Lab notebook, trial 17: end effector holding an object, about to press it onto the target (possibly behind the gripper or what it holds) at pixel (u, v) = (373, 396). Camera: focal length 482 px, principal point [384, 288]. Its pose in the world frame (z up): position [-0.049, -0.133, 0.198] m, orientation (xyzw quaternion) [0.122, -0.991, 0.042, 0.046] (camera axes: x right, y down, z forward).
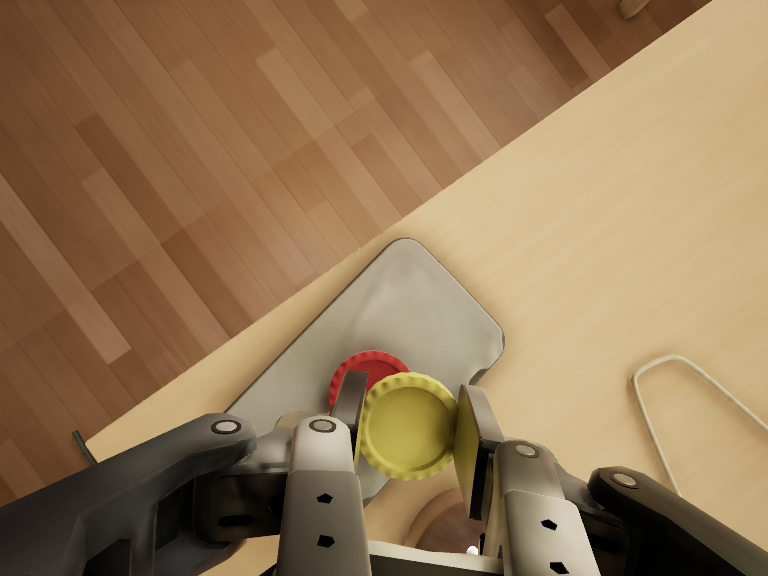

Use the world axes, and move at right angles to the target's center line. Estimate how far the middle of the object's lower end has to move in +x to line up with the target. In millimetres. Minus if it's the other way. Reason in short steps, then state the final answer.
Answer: Move right ≈ -8.9 mm, along [-0.97, -0.24, 0.00]
Move down in the image ≈ -4.5 mm, along [-0.24, 0.97, 0.00]
x: -8.9 × -0.97 + -4.5 × -0.24 = 9.7 mm
Answer: 9.7
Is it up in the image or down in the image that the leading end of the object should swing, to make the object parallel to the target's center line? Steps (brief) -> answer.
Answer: Leading end at [408, 422]
10 mm back along its center line: [409, 434]
If it were straight, that would be at [413, 429]
The difference has a component of 5.4 px down in the image
At about 3.54 px/mm, that's 5.4 / 3.54 = 1.5 mm
Its back end leans asin(1.5 / 10) = 9° that way, so its leading end points up in the image
Answer: down
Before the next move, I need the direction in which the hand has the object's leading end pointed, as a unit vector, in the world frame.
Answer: [-0.08, -0.18, -0.98]
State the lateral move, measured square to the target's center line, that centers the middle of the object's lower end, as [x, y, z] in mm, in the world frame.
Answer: [9.7, -2.2, 0.0]
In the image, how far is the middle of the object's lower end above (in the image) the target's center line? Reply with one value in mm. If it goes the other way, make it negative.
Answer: -4.5
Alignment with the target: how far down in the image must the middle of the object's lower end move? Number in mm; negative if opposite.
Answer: -4.5
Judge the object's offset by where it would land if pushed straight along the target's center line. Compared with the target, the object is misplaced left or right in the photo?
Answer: Right
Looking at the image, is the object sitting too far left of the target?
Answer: No
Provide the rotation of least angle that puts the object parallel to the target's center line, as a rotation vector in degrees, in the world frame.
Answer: [10, -5, 0]
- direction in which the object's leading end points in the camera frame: [0.02, -0.08, 1.00]
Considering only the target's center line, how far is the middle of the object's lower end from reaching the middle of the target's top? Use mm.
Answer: Can't tell exactly from nearly end-on: about 17 to 36 mm. A side view would help.
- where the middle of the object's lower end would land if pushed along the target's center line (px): [397, 408]
